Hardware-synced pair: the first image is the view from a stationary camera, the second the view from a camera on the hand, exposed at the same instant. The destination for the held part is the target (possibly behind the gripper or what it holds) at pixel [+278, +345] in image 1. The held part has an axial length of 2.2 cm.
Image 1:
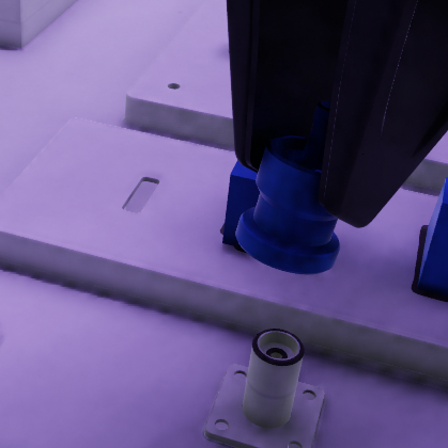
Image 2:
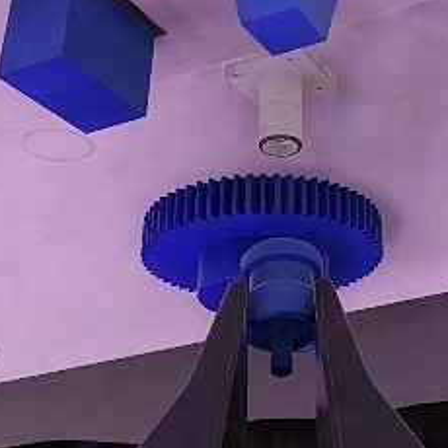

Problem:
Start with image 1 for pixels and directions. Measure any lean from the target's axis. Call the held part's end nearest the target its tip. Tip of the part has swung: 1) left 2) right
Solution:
1
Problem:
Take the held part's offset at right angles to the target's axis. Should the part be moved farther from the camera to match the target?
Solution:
Yes
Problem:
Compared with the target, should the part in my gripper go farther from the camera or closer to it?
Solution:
It should go farther from the camera.
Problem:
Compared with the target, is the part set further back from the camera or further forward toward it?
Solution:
Further forward
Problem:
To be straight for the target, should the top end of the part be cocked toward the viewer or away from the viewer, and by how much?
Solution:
Toward the viewer, 11°
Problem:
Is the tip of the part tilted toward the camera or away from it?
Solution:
toward
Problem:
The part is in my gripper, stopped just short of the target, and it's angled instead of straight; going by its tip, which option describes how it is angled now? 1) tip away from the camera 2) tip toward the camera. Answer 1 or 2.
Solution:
2
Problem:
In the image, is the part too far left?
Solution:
Yes
